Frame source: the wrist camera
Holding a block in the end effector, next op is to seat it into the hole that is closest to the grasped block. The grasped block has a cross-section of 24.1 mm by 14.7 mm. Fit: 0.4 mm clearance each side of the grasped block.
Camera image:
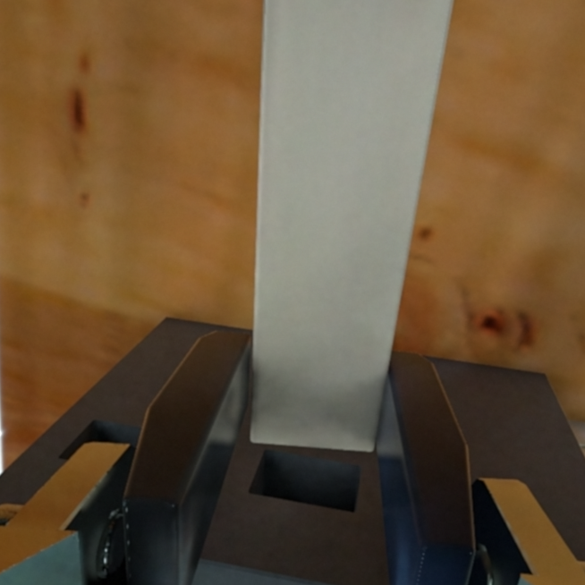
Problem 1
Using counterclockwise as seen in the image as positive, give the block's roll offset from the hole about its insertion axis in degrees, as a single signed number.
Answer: 8
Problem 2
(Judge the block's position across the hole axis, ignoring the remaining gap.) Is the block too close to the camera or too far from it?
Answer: Too close
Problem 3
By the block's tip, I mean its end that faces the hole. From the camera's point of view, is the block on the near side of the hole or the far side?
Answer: The near side.
